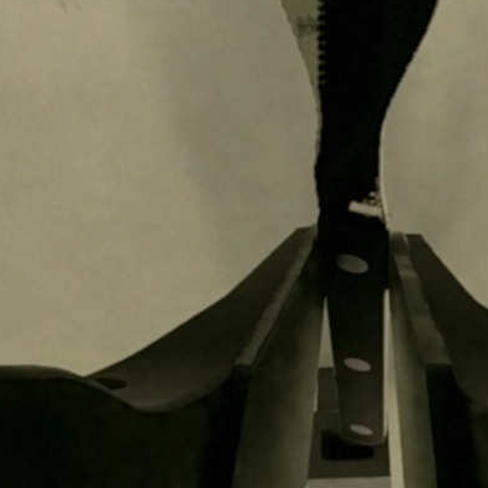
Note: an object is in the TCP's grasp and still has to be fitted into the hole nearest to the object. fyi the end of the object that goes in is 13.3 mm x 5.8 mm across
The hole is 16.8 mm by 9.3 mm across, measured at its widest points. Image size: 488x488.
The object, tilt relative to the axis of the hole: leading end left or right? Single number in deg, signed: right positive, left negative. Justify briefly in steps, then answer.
Leading end at (364, 434)
50 mm back along its center line: (361, 367)
If it were straight, that would be at (356, 402)
The difference has a component of 4.7 px right
At about 4.07 px/mm, that's 4.7 / 4.07 = 1.2 mm
Its rear end leans asin(1.2 / 50) = 1° that way, so its leading end points left
So: -1

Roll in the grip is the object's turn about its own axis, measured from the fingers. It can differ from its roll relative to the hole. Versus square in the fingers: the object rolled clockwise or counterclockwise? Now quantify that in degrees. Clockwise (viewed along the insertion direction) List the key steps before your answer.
Across its leading end, its midline runs from (350, 431) to (377, 437)
Square in the fingers, that would run from (350, 434) to (378, 434)
So it's rolled about 13° clockwise
So: 13 deg clockwise

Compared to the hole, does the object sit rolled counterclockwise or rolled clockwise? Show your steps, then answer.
Across its leading end, its midline runs from (350, 431) to (377, 437)
Matched to the hole, that would run from (350, 434) to (378, 433)
So it's rolled about 15° clockwise
So: clockwise

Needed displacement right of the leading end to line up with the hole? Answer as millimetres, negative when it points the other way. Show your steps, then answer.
Leading end at (364, 434), hole at (347, 443)
Gap along the axis ≈ 16.1 mm
Pushed straight in, it lands at (366, 442)
Its miss has a component of 19.0 px right
Scale that way ≈ 3.12 px/mm
Offset = 19.0 / 3.12 = 6.1 mm
So: -6.1

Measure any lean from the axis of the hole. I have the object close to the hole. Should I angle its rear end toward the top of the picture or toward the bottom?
Bottom

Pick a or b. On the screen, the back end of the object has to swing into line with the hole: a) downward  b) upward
a

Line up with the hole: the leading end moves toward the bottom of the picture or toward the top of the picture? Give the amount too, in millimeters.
0.5 mm down
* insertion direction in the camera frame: [0.07, 0.49, 0.87]
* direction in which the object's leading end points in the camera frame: [0.04, 0.63, 0.78]
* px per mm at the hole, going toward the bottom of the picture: 3.3
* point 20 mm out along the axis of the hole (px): (343, 434)
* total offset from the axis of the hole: 6.1 mm
